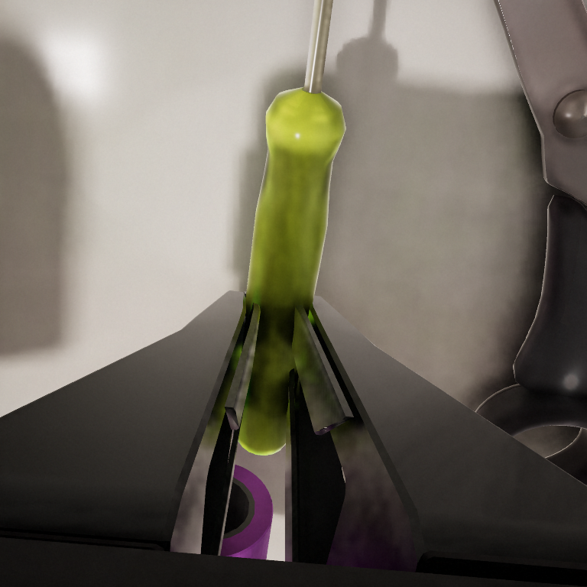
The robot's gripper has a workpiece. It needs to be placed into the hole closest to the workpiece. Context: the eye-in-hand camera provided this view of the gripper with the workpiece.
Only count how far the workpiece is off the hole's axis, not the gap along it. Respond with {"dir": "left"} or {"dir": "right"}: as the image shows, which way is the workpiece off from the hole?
{"dir": "right"}
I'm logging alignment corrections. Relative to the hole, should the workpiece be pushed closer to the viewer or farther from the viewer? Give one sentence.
It should be pushed closer to the viewer.
